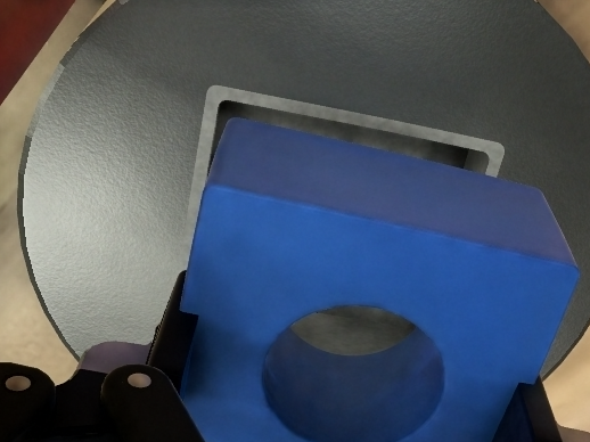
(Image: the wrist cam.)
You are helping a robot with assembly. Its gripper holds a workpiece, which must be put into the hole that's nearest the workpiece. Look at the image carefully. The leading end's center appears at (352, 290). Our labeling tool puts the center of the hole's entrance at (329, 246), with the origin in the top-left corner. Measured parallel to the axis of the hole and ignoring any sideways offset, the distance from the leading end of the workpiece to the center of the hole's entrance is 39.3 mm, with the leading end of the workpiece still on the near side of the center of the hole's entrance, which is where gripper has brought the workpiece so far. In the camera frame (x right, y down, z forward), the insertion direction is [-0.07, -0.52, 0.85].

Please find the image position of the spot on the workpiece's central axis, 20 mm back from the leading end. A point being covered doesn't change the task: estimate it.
(352, 335)
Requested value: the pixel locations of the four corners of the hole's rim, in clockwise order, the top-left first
(218, 97), (493, 152), (420, 368), (181, 332)
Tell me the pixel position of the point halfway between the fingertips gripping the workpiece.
(347, 323)
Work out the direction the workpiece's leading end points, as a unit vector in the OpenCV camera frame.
[-0.01, -0.50, 0.87]
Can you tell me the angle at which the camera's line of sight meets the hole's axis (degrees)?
29.6
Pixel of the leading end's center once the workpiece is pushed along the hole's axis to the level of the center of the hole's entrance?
(344, 216)
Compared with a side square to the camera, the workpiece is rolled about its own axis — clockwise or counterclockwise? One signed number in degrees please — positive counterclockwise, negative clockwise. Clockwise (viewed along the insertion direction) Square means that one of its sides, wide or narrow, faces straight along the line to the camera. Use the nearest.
-14.2
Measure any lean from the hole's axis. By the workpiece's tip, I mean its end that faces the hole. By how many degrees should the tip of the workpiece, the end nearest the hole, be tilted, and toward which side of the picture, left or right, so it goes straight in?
2.9° to the left
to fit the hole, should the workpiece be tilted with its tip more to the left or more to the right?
left
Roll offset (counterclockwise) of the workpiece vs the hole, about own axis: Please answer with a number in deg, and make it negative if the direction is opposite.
-0.8
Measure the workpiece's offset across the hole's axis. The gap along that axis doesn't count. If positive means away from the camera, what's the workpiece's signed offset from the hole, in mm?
-9.5 mm
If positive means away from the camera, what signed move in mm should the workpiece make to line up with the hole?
+9.5 mm
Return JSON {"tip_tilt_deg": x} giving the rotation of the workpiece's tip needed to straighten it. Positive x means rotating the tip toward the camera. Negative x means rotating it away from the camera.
{"tip_tilt_deg": 1.7}
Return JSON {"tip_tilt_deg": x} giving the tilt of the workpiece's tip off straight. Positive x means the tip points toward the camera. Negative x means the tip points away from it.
{"tip_tilt_deg": -1.7}
